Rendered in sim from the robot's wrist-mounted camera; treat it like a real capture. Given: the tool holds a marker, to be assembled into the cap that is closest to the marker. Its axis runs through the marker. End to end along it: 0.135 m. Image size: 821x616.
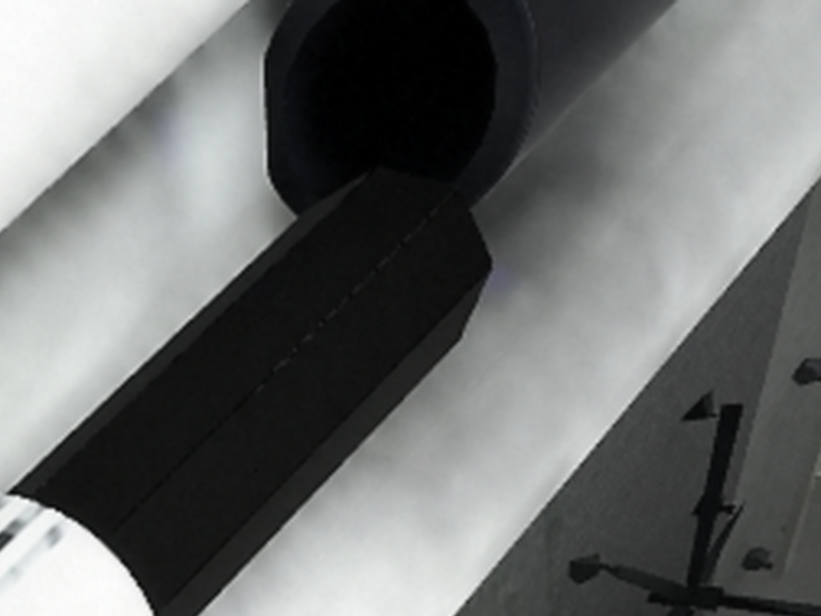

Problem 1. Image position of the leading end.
(381,275)
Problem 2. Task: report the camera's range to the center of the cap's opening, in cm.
11.3 cm
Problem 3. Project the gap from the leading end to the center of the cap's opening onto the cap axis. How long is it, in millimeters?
13.7 mm
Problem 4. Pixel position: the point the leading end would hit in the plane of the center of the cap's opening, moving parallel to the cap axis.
(492,169)
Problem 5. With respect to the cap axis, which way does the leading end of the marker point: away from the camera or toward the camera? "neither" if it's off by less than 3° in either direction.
neither
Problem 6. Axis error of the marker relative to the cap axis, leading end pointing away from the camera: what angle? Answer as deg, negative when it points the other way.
+1
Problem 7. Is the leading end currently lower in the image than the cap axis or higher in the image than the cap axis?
lower
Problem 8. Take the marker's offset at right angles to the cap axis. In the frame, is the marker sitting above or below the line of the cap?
Below
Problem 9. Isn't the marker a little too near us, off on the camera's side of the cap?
Yes
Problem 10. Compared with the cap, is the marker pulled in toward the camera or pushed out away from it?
Pulled in
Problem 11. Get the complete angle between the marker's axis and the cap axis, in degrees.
2°
